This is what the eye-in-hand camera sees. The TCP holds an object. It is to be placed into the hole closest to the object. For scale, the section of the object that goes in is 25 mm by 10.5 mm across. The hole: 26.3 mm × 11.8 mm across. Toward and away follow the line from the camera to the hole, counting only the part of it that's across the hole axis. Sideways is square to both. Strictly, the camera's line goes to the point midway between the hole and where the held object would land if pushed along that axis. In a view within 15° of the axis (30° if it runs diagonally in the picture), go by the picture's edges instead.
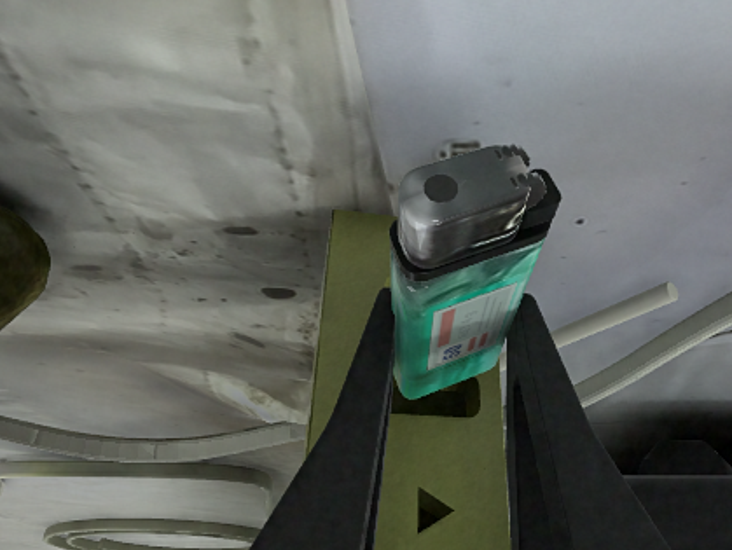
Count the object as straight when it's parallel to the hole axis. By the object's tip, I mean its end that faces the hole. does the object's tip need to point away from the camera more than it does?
no
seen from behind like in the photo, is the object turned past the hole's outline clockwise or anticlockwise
anticlockwise
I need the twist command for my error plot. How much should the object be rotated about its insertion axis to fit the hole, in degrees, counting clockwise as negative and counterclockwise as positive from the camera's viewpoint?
-22°
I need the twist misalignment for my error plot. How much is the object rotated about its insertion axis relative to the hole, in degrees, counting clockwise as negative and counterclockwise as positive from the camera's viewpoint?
22°
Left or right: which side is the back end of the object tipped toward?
Left
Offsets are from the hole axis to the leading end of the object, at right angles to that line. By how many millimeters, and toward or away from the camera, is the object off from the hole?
1.8 mm away from the camera.
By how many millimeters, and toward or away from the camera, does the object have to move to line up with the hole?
1.8 mm toward the camera.
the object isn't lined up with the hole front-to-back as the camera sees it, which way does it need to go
forward, toward the camera
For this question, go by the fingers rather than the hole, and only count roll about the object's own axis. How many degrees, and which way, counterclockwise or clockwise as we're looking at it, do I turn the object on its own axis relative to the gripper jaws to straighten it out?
24 degrees clockwise
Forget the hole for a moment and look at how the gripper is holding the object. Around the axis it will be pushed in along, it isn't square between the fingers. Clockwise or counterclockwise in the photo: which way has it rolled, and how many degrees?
counterclockwise, 24 degrees
